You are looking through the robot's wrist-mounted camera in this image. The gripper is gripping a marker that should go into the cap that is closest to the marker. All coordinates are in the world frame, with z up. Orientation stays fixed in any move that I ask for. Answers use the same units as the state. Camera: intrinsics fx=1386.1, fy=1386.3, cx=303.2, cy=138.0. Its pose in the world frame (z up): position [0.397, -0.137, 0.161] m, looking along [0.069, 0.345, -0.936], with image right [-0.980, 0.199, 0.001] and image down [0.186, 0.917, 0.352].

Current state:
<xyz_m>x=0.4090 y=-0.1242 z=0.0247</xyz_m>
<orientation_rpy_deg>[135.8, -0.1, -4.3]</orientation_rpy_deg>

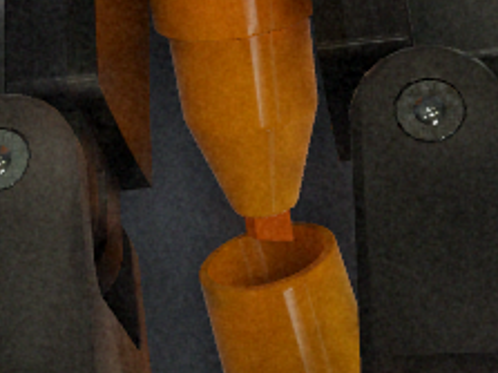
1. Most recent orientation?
[135.8, -0.1, -4.3]
